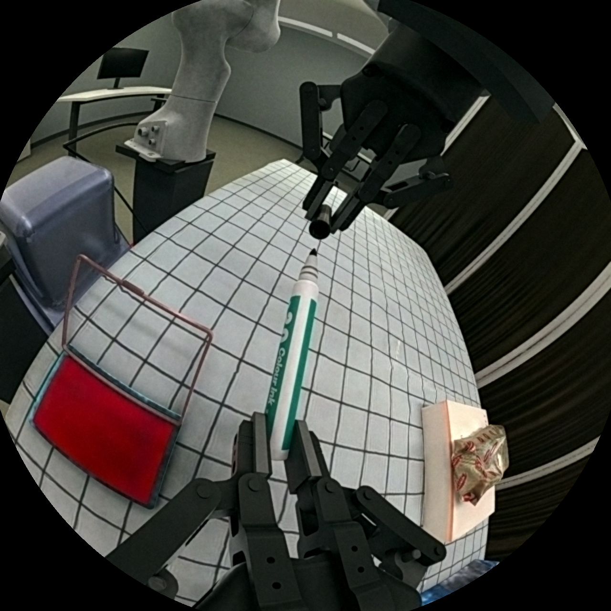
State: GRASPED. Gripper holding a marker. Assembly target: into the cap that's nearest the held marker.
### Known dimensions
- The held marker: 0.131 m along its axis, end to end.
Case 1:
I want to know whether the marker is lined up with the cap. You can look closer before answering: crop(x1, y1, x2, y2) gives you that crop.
crop(260, 190, 360, 290)
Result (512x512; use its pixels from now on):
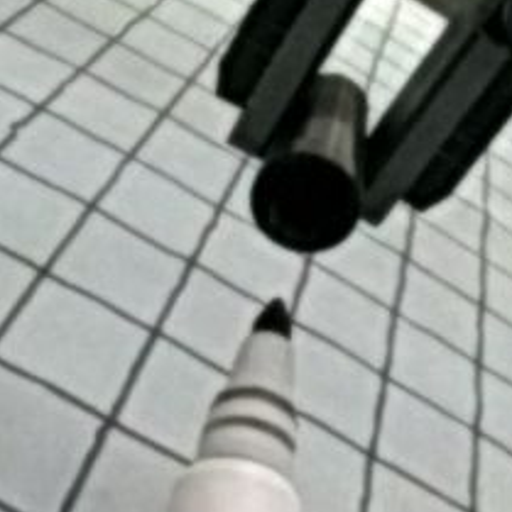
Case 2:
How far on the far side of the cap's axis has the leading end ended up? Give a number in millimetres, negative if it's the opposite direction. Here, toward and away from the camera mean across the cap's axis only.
+7.4
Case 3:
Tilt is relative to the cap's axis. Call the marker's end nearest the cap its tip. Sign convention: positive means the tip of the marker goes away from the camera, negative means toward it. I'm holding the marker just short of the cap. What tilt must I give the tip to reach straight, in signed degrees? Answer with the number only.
22
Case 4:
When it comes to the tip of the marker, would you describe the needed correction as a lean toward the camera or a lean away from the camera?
Away
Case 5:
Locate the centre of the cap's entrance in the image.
(304, 205)
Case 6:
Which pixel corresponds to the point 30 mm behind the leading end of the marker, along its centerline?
(238, 491)
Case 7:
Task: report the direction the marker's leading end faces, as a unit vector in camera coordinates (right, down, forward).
[0.18, -0.90, 0.40]
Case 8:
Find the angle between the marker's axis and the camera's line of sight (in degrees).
52°
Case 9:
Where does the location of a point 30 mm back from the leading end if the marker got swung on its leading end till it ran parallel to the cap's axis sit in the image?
(245, 427)
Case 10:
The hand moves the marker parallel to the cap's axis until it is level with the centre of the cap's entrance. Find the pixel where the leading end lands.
(291, 248)
